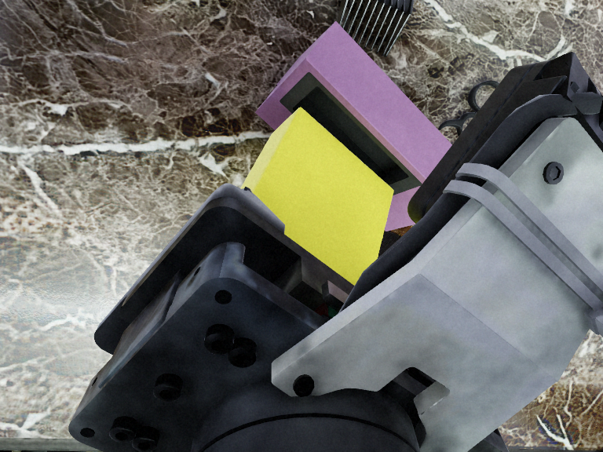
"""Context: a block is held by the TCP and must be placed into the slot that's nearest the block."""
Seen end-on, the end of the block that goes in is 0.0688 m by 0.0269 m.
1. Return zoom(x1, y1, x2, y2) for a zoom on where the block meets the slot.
zoom(170, 10, 430, 270)
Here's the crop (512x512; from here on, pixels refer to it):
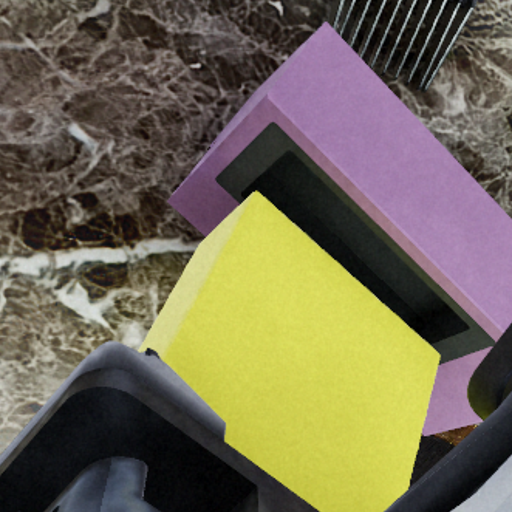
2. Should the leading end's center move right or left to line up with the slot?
right
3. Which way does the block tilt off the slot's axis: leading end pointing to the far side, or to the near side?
far side
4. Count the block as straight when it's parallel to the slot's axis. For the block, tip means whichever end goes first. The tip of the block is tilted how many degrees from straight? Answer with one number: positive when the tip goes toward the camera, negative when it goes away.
-13°
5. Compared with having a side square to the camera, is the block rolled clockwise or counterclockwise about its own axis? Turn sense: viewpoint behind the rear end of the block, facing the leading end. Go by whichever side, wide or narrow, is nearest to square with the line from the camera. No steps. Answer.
clockwise
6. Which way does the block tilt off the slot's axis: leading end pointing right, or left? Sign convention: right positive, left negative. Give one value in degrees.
-8
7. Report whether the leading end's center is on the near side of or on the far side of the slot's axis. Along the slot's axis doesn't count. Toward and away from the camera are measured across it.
far side
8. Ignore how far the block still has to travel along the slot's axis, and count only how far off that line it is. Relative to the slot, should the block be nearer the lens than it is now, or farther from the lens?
Nearer
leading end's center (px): (321, 298)
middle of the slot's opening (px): (354, 260)
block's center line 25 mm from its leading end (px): (296, 360)
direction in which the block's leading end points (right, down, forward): [0.30, -0.73, 0.61]
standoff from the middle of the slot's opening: 0.015 m
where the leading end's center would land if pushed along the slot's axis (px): (344, 262)
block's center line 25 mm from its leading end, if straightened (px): (278, 365)
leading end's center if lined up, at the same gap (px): (331, 297)
